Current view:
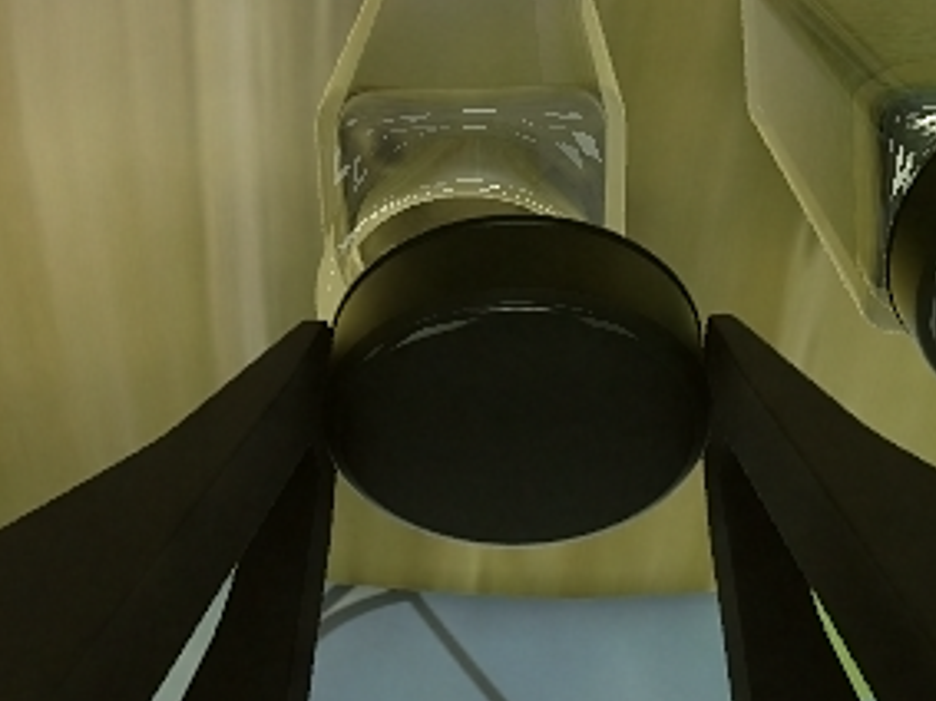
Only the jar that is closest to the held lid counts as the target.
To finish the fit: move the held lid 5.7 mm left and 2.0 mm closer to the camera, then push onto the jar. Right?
Not yet. Swing the held lid's rear end 8° closer to the camera, pivoting on its leading end. Then make that move, and push it straight on.
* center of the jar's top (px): (468, 314)
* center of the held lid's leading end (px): (516, 357)
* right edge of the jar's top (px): (625, 315)
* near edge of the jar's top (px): (469, 174)
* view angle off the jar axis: 35°
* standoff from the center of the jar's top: 6.1 mm
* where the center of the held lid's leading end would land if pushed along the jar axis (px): (515, 328)
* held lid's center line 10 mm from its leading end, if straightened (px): (517, 413)
